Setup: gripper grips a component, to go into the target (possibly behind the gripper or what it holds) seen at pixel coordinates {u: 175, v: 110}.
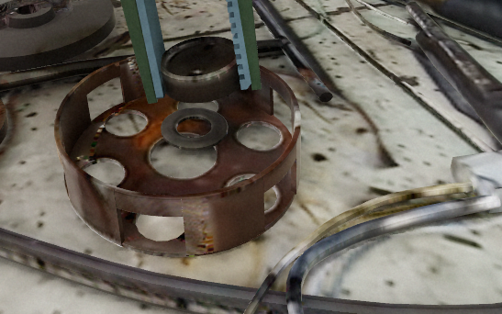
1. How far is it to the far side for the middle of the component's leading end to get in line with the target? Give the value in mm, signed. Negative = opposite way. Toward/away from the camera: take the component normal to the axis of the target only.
-2
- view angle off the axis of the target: 55°
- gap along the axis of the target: 12 mm
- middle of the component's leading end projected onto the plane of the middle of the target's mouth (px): (205, 105)
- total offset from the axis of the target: 13 mm
